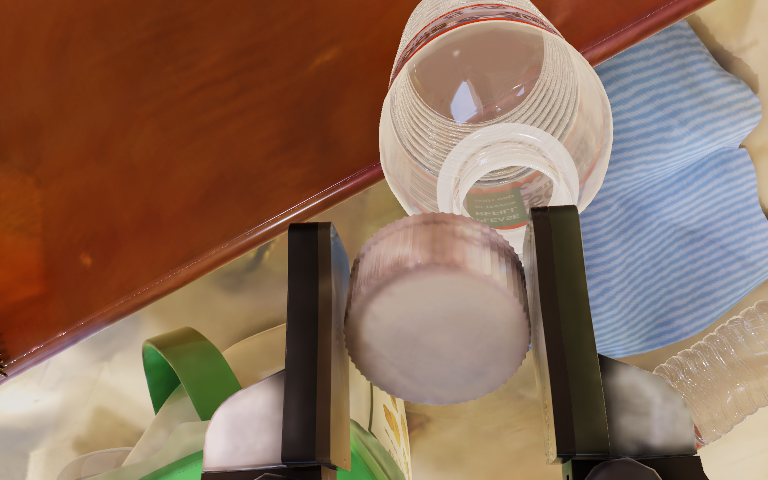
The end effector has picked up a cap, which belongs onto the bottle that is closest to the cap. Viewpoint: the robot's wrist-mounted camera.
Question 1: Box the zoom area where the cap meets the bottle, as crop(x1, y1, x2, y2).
crop(250, 20, 700, 470)
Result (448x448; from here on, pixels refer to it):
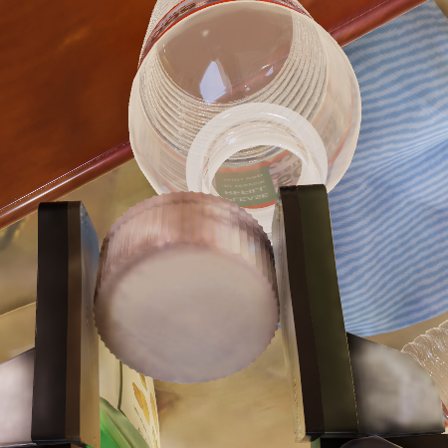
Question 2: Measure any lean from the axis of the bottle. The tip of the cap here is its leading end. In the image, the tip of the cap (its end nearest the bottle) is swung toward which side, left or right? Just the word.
right
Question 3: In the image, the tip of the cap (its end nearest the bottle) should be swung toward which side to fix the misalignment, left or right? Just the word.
left
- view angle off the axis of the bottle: 23 deg
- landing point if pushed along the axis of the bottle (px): [185, 197]
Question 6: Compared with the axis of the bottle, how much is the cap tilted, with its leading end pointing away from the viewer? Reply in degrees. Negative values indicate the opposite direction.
-8
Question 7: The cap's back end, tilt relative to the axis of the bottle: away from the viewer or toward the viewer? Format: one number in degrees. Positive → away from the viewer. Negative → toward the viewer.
8
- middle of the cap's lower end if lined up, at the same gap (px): [279, 260]
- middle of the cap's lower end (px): [185, 264]
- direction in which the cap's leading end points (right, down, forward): [0.06, -0.53, 0.85]
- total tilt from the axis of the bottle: 8 deg
